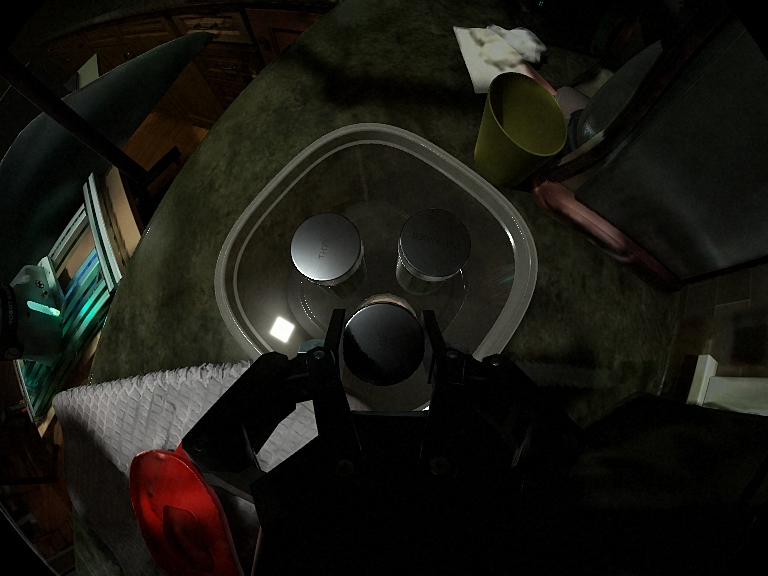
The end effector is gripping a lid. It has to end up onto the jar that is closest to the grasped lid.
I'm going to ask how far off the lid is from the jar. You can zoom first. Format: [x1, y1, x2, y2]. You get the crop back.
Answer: [330, 260, 500, 430]
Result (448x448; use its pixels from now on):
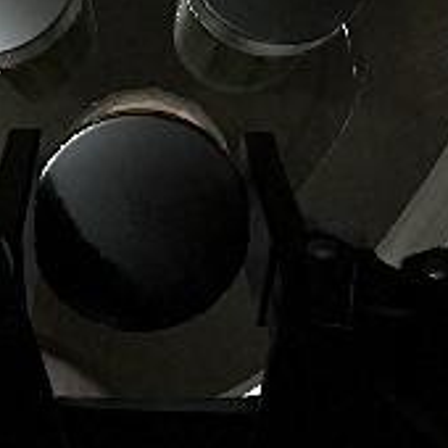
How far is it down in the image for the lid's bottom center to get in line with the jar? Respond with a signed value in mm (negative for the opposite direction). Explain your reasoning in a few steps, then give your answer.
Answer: Bottom at (140, 215), jar at (144, 173)
Gap along the axis ≈ 4.4 mm
Pushed straight on, it lands at (140, 214)
Its miss has a component of 41.7 px down in the image
Scale that way ≈ 4.63 px/mm
Offset = 41.7 / 4.63 = 9.0 mm
Answer: -9.0
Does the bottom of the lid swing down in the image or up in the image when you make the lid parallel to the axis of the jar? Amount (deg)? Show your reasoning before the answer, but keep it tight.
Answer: Bottom at (140, 215)
10 mm back along its center line: (139, 222)
If it were straight, that would be at (140, 215)
The difference has a component of 6.5 px down in the image
At about 5.05 px/mm, that's 6.5 / 5.05 = 1.3 mm
Its upper end leans asin(1.3 / 10) = 7° that way, so its bottom points up in the image
Answer: down, 7°
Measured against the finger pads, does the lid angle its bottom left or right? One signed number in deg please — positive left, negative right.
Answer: -3
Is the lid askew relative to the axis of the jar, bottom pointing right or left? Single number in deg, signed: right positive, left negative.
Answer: +1
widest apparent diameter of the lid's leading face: 212 px
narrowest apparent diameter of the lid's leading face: 208 px
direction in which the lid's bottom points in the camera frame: [0.01, 0.04, 1.00]
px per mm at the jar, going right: 4.6
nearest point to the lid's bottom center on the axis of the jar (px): (144, 172)
